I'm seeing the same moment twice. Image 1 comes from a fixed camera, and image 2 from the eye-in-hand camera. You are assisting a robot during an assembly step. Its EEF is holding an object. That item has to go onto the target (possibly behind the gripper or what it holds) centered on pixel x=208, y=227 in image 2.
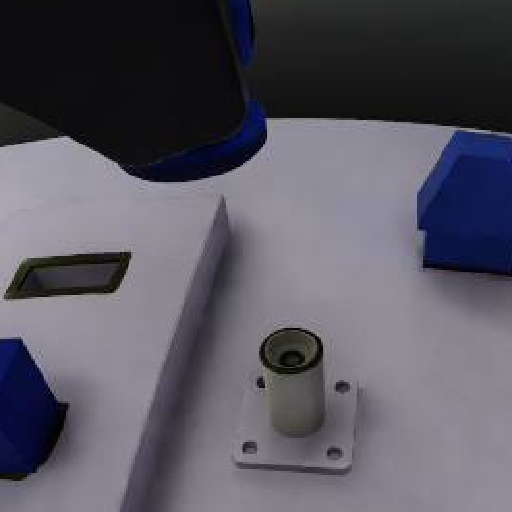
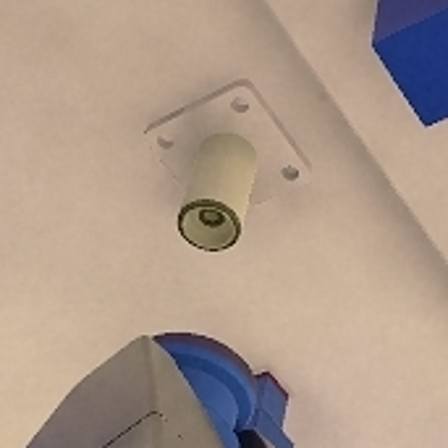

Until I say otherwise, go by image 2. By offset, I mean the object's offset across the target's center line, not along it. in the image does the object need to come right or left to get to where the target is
left
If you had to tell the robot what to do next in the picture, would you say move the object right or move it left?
I'd say move it left.
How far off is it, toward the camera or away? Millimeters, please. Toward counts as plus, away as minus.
+6.9 mm
